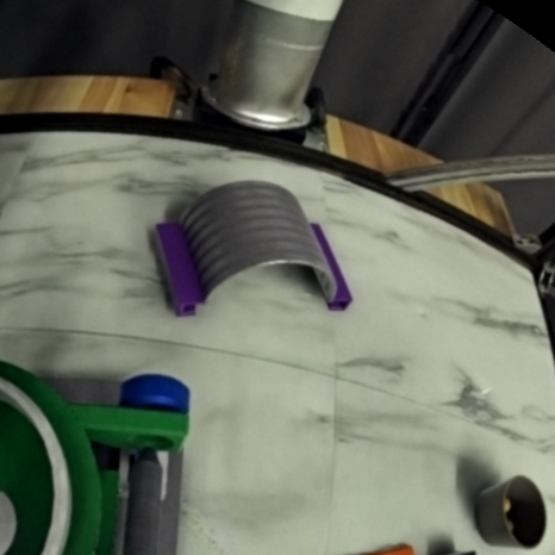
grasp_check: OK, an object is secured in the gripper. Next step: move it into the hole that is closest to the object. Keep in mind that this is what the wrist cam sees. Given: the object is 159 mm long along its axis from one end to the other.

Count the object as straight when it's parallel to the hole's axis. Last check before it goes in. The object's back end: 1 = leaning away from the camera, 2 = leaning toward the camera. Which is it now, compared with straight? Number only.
2
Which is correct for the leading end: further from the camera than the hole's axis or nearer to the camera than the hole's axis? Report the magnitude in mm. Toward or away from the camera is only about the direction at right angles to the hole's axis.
nearer, 1.9 mm
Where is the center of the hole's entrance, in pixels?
[151, 442]
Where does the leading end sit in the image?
[148, 448]
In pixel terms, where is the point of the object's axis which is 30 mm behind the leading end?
[142, 519]
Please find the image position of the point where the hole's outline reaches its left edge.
[130, 440]
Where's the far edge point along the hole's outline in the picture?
[150, 448]
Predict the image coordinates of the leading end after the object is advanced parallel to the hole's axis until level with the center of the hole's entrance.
[149, 440]
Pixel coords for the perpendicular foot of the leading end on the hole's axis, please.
[150, 450]
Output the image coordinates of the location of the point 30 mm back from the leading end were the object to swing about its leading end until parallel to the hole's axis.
[142, 526]
